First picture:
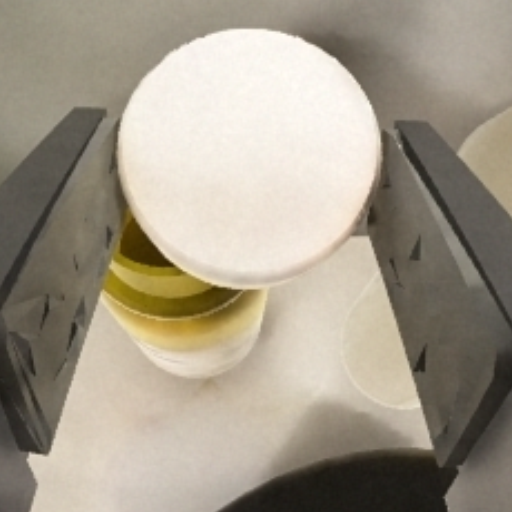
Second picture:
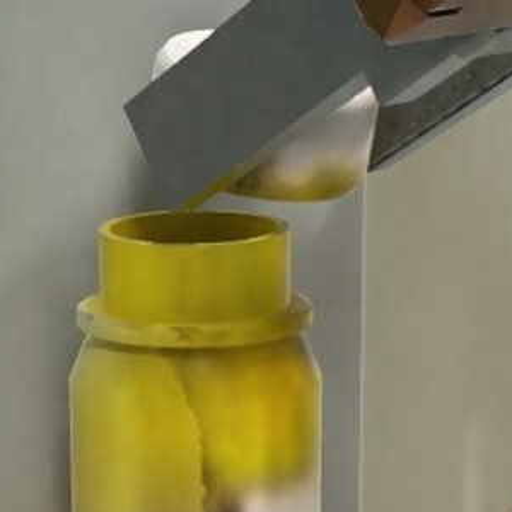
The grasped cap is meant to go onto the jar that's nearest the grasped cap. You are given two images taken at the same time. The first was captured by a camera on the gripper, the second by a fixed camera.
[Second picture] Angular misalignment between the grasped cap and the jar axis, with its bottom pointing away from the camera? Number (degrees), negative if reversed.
+9

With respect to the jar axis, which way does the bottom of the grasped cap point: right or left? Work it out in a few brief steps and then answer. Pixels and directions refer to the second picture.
Bottom at (251, 162)
10 mm back along its center line: (265, 92)
If it were straight, that would be at (251, 88)
The difference has a component of 13.5 px right
At about 7.36 px/mm, that's 13.5 / 7.36 = 1.8 mm
Its tail end leans asin(1.8 / 10) = 10° that way, so its bottom points left
So: left

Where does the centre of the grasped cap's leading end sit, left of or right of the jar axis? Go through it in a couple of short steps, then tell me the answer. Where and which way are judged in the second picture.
Bottom at (251, 162), jar at (193, 227)
Gap along the axis ≈ 7.3 mm
Pushed straight on, it lands at (251, 214)
Its miss has a component of 57.5 px right
Scale that way ≈ 7.3 px/mm
Offset = 57.5 / 7.3 = 7.9 mm
So: right

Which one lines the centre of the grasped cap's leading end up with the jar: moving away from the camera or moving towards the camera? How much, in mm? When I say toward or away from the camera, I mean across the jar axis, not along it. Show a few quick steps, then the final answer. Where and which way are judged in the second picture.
The second picture: bottom at (251, 162), jar at (193, 227)
The first picture: bottom at (247, 174), jar at (167, 194)
Let g be the gap along the axis, d the offset away from the second picture's camera, and s the offset to the right in the second picture
s ≈ 7.9 mm
In the second picture it looks 8.8 mm out along the axis: 0.98 g + 0.19 d = 8.8
In the first picture it looks 11.3 mm across the axis (right is positive): 0.91 d + 0.4 s = 11.3
Solving: g = 7.2 mm, d = 8.9 mm
So: towards, 8.9 mm
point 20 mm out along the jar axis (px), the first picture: (150, 116)
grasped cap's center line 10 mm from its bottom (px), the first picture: (249, 152)
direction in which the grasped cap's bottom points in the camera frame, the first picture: [-0.02, 0.33, 0.94]
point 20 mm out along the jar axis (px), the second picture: (192, 78)
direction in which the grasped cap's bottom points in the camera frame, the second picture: [-0.15, 0.86, 0.49]
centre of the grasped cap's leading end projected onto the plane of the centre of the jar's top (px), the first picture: (246, 197)

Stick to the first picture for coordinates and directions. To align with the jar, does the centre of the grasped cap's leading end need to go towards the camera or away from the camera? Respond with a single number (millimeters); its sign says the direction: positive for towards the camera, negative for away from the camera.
-1.8

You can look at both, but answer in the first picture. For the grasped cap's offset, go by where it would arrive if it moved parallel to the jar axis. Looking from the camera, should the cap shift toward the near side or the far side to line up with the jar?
Far side

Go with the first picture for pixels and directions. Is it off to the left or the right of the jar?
right

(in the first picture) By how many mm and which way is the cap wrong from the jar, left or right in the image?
11.7 mm right

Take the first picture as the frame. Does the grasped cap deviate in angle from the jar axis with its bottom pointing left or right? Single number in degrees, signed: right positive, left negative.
+2

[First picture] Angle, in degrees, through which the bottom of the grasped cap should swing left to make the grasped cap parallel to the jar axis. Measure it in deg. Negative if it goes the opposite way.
+2
